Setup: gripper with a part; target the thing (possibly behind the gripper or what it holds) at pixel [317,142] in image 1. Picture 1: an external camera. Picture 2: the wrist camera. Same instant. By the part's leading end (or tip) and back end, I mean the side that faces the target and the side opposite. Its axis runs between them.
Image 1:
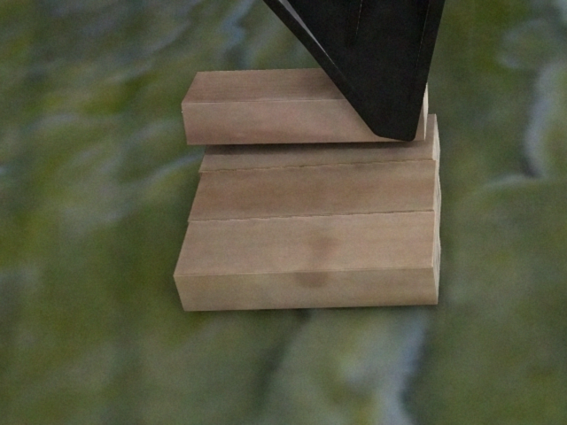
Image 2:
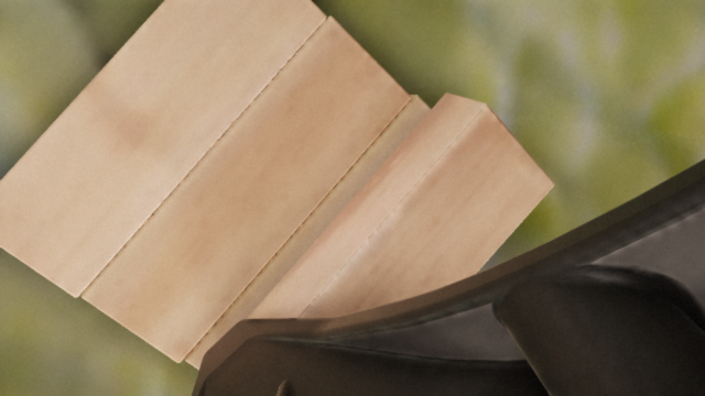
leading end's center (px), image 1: (308, 126)
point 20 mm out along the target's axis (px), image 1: (307, 90)
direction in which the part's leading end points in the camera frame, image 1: [0.09, 0.86, 0.50]
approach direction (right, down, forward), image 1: [0.17, 0.76, 0.62]
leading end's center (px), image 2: (362, 263)
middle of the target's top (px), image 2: (343, 259)
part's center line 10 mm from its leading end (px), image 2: (380, 284)
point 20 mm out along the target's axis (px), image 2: (368, 289)
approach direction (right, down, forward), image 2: [-0.25, -0.16, 0.95]
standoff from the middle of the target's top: 5.1 mm
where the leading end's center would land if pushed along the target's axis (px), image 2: (356, 257)
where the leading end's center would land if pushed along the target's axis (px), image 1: (311, 138)
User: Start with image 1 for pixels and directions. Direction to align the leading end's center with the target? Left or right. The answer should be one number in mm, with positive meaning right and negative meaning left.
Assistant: 1.8
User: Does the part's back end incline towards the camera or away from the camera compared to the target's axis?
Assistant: away
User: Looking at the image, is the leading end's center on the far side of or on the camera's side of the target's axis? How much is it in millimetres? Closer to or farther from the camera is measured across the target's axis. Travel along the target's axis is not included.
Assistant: far side, 2.4 mm
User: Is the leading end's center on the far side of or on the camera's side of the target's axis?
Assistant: far side
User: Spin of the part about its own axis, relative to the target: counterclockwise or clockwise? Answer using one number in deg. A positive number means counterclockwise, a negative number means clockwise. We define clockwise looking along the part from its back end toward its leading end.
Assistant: 1
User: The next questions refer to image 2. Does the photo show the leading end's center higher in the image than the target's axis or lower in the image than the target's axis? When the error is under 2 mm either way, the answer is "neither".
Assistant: neither
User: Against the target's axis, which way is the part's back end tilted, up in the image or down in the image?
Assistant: down
